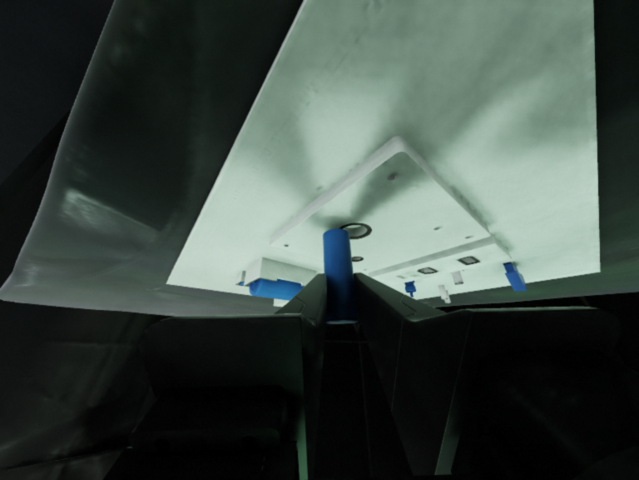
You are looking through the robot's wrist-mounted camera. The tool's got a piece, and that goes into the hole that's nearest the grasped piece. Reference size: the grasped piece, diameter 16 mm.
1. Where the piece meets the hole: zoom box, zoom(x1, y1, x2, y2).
zoom(200, 180, 390, 370)
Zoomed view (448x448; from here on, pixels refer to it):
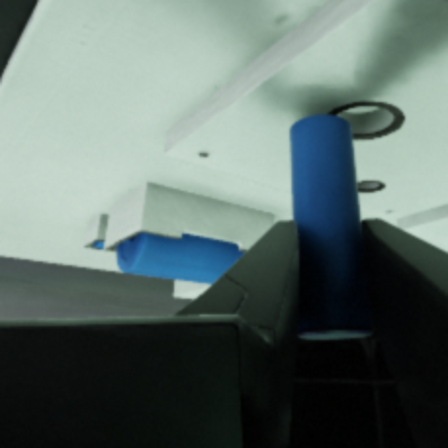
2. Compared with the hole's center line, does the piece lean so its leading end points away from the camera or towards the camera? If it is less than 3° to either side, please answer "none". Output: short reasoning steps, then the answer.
If it were straight, the piece would be seen about 62° from end-on
It's seen about 62° from end-on
Its back end leans 62 - 62 = 0°
Answer: none
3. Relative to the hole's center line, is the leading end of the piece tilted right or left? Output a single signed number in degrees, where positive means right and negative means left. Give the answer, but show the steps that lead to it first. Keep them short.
Leading end at (320, 128)
30 mm back along its center line: (328, 244)
If it were straight, that would be at (324, 244)
The difference has a component of 3.5 px right
At about 4.38 px/mm, that's 3.5 / 4.38 = 0.8 mm
Its back end leans asin(0.8 / 30) = 2° that way, so its leading end points left
Answer: -2
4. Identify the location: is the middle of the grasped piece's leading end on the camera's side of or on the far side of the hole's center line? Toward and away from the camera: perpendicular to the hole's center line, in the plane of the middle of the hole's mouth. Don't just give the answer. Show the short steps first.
Leading end at (320, 128), hole at (362, 122)
Gap along the axis ≈ 6.1 mm
Pushed straight in, it lands at (319, 108)
Its miss has a component of 17.2 px towards the camera
Scale that way ≈ 1.84 px/mm
Offset = 17.2 / 1.84 = 9.3 mm
Answer: camera's side
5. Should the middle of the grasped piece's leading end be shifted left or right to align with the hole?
right
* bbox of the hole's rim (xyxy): [331, 106, 394, 136]
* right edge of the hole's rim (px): (394, 120)
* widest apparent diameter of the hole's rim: 63 px
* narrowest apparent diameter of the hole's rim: 30 px
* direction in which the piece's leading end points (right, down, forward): [-0.02, -0.89, 0.45]
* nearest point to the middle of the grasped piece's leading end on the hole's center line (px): (364, 142)
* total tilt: 2°
